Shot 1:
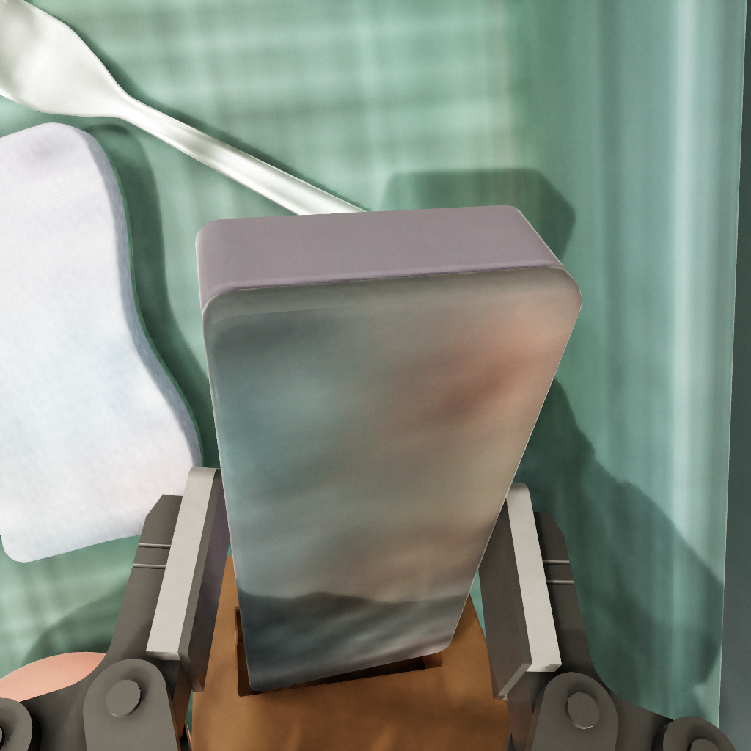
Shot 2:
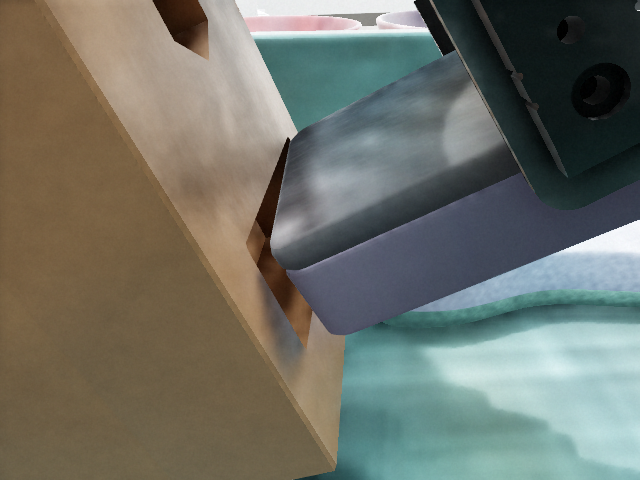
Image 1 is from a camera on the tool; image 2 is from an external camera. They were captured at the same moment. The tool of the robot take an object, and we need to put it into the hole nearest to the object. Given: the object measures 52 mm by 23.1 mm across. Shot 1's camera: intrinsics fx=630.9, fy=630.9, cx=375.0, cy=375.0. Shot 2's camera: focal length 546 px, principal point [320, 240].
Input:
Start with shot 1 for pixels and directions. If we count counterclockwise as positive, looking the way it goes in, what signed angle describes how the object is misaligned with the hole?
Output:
3.4°

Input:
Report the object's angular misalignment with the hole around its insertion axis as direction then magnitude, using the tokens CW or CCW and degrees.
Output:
CCW 3.4

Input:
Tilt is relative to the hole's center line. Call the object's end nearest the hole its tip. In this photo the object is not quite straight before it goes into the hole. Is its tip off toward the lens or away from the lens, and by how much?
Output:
Away from the lens, 5.5°

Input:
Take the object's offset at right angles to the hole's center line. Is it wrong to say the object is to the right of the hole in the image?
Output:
No

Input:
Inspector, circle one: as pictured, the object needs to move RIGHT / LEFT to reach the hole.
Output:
Left

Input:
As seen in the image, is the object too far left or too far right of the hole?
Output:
Too far right
